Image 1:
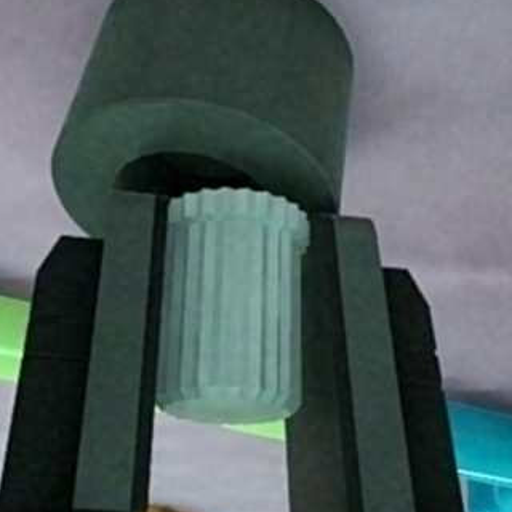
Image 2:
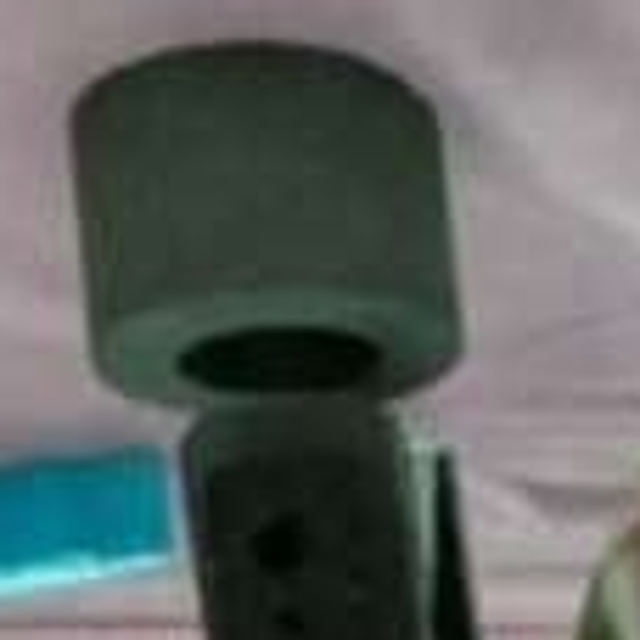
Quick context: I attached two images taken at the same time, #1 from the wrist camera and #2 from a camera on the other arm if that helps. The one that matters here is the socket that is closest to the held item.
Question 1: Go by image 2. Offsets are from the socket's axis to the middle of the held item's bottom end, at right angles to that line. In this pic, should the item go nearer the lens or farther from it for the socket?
Nearer
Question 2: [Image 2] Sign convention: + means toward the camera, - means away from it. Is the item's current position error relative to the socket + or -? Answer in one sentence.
The error is -.
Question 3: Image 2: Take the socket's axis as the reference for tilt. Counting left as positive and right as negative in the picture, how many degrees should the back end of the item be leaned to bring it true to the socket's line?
-7°
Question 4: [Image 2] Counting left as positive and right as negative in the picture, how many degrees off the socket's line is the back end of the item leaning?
7°
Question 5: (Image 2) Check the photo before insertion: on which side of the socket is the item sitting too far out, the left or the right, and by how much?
The right, 7.3 mm
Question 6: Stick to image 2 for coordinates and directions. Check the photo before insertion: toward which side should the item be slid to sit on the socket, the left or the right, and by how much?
The left, 7.3 mm
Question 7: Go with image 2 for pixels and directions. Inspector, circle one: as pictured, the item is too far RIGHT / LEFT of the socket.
Right
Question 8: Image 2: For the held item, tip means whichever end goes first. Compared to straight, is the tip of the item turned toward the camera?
Yes
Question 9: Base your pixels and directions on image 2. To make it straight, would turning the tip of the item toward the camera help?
No
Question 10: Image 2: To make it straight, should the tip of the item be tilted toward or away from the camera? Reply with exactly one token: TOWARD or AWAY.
AWAY
